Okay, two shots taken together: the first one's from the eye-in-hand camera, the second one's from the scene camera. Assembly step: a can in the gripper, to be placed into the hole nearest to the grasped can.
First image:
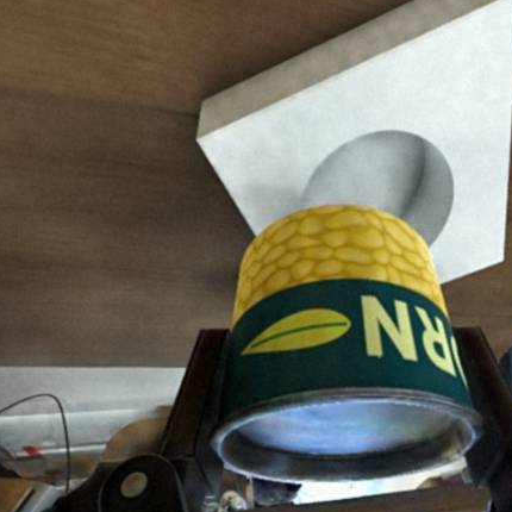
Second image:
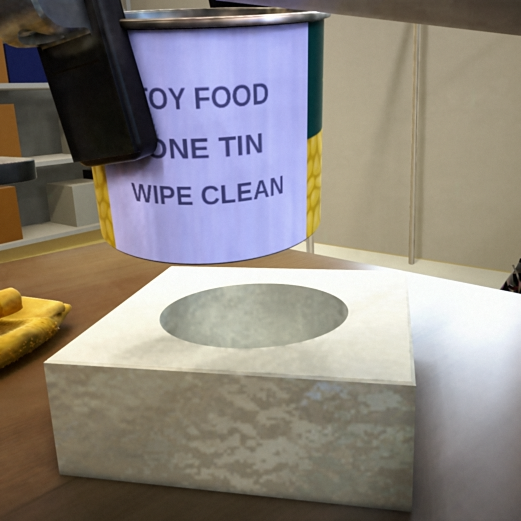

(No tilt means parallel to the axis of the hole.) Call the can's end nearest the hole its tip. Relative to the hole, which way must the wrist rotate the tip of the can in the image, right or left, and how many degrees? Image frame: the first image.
Left, 10 degrees
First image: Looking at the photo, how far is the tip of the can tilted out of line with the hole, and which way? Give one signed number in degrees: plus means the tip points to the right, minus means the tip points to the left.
10°
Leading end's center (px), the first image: (337, 285)
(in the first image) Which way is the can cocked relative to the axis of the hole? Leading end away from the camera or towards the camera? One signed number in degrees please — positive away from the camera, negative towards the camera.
-3
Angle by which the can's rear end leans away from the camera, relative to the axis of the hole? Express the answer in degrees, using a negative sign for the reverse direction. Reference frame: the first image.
3
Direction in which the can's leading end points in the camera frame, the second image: [0.02, 0.91, 0.42]
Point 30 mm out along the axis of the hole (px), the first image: (398, 262)
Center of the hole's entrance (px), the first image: (376, 216)
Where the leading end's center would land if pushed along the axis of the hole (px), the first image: (320, 225)
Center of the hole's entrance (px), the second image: (253, 310)
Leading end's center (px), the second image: (212, 219)
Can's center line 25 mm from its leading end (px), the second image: (206, 134)
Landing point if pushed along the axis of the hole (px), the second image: (219, 334)
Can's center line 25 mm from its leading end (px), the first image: (340, 347)
